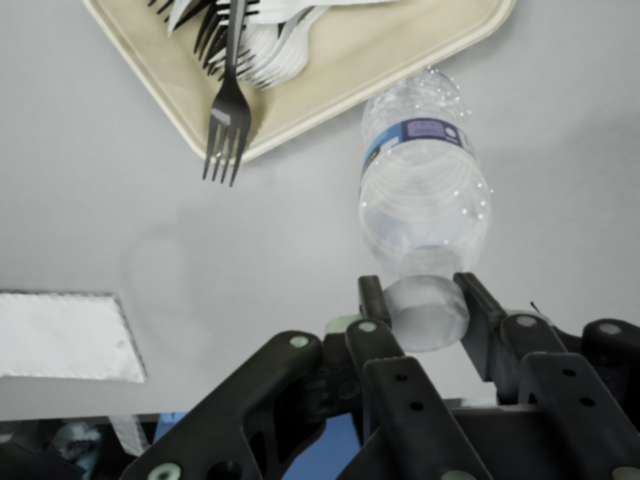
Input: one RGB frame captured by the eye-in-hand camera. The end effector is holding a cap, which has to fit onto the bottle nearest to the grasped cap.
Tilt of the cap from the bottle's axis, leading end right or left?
left

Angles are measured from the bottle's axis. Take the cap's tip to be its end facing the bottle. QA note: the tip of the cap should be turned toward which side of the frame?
Right

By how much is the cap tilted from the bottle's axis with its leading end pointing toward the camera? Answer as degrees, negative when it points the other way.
+11.9

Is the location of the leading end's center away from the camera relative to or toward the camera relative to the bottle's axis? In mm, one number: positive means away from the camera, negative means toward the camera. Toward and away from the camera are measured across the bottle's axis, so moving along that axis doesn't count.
-7

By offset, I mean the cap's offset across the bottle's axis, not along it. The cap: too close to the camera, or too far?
Too close

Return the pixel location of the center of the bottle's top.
[432, 284]

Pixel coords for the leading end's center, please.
[418, 300]

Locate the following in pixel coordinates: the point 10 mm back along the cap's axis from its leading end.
[424, 325]

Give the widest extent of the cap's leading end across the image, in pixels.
87 px

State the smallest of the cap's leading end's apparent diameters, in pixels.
51 px

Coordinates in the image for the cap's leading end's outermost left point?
[376, 307]

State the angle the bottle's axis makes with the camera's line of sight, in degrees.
39.9°

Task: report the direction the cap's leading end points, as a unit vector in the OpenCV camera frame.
[-0.02, -0.71, 0.71]

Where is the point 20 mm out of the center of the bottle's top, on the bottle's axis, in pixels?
[436, 322]

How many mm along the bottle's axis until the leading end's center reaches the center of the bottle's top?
17 mm

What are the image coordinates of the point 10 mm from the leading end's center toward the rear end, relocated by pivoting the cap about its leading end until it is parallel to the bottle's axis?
[420, 321]

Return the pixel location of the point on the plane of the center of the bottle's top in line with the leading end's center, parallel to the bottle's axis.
[416, 270]

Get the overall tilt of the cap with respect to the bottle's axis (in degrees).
13.3°
